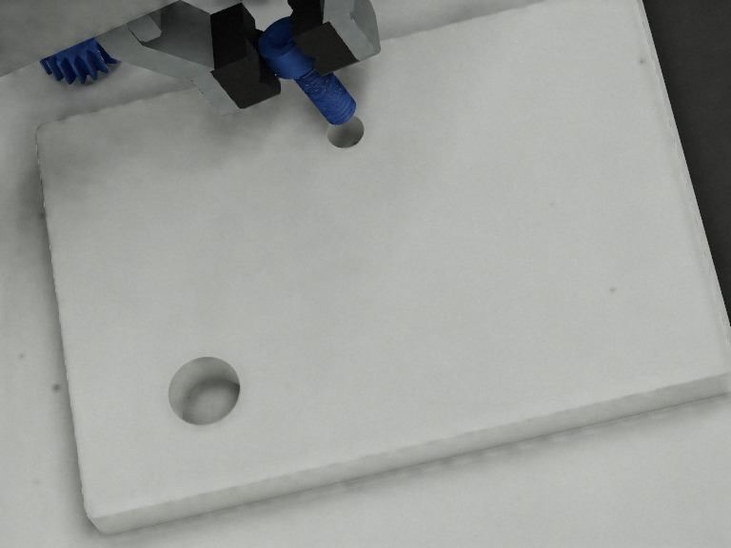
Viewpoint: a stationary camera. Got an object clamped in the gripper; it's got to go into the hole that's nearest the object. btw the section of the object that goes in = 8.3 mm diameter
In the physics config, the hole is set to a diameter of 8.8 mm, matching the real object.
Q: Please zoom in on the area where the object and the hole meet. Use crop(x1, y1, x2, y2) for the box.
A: crop(250, 10, 420, 180)
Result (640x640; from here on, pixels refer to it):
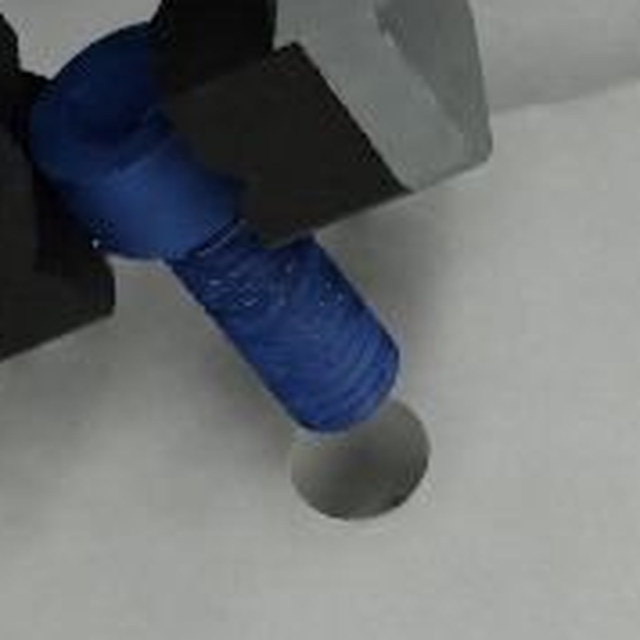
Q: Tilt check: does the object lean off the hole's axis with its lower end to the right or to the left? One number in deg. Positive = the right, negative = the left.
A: 15
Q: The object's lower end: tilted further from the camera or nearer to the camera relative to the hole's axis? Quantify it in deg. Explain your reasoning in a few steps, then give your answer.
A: Lower end at [345, 382]
20 mm back along its center line: [186, 187]
If it were straight, that would be at [287, 226]
The difference has a component of 85.4 px further from the camera
At about 13.92 px/mm, that's 85.4 / 13.92 = 6.1 mm
Its top leans asin(6.1 / 20) = 18° that way, so its lower end points nearer to the camera
So: Nearer, 18°
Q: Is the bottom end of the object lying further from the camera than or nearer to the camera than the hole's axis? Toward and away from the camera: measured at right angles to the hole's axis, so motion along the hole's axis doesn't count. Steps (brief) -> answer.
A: Lower end at [345, 382], hole at [358, 455]
Gap along the axis ≈ 6.7 mm
Pushed straight in, it lands at [363, 432]
Its miss has a component of 20.0 px further from the camera
Scale that way ≈ 13.62 px/mm
Offset = 20.0 / 13.62 = 1.5 mm
So: Further
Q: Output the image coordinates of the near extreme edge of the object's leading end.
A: [355, 425]
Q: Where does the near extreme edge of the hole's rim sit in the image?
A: [380, 513]
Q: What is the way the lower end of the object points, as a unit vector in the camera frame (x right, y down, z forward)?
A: [0.48, 0.55, 0.68]
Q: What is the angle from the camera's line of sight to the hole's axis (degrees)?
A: 30°
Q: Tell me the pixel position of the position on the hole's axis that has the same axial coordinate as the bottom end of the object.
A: [340, 405]
